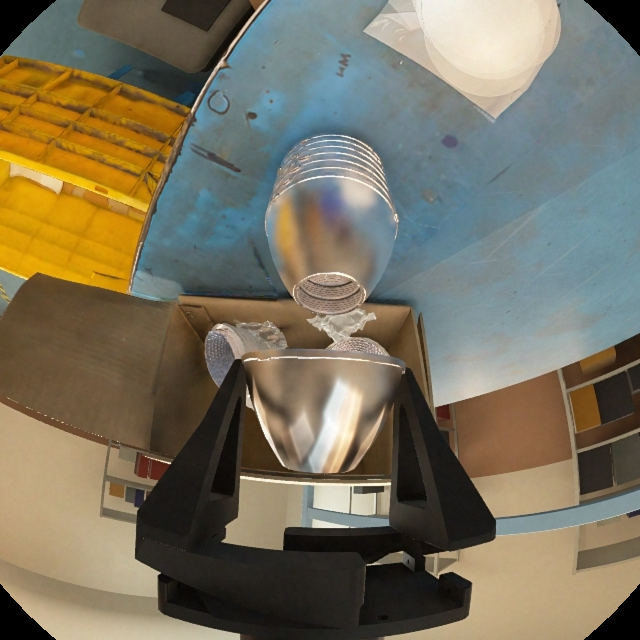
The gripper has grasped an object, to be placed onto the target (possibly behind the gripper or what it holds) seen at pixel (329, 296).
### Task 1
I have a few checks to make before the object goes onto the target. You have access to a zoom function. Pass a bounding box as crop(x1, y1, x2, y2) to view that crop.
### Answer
crop(200, 250, 520, 570)
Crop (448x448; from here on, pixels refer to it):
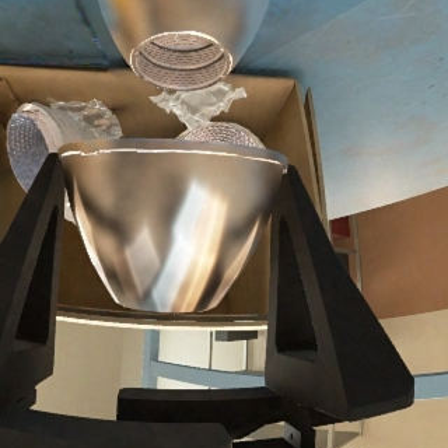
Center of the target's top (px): (181, 65)
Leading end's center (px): (172, 159)
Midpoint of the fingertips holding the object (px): (172, 166)
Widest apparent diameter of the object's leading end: 230 px
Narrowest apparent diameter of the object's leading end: 32 px
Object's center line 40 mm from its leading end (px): (166, 286)
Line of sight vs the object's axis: 82°
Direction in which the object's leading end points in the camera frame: [0.05, -0.96, 0.28]
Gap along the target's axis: 25.7 mm
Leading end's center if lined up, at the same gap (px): (178, 140)
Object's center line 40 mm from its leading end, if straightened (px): (167, 288)
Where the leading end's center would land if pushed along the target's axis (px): (175, 90)
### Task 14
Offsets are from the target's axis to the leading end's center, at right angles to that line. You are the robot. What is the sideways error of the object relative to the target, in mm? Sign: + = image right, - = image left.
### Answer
-1.6 mm
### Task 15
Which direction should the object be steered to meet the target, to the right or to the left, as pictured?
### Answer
It should be steered to the right.
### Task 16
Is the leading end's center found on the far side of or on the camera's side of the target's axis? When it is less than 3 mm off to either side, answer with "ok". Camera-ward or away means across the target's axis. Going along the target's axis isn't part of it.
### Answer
Far side
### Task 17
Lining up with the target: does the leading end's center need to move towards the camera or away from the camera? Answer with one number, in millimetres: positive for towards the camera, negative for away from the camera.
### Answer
+15.0
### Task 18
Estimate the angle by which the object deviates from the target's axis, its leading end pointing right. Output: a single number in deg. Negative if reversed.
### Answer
0
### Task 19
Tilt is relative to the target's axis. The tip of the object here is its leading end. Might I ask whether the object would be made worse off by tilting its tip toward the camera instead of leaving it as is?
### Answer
Yes
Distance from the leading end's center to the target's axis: 15.0 mm
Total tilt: 14°
